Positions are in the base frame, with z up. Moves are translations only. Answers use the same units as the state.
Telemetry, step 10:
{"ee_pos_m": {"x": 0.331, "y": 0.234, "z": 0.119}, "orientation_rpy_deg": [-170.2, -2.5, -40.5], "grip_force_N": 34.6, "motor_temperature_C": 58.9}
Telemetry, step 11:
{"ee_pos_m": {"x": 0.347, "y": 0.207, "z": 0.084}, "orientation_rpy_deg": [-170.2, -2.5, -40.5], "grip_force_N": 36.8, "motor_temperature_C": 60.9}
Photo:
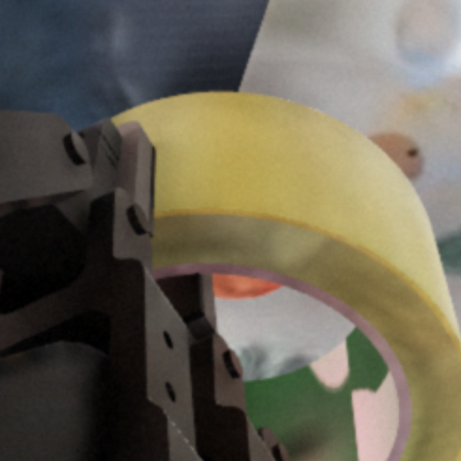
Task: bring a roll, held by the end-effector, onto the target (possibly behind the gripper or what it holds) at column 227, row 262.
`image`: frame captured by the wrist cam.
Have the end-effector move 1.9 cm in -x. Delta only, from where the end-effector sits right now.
{"x": -0.019, "y": 0.000, "z": 0.000}

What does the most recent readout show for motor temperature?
60.9 C
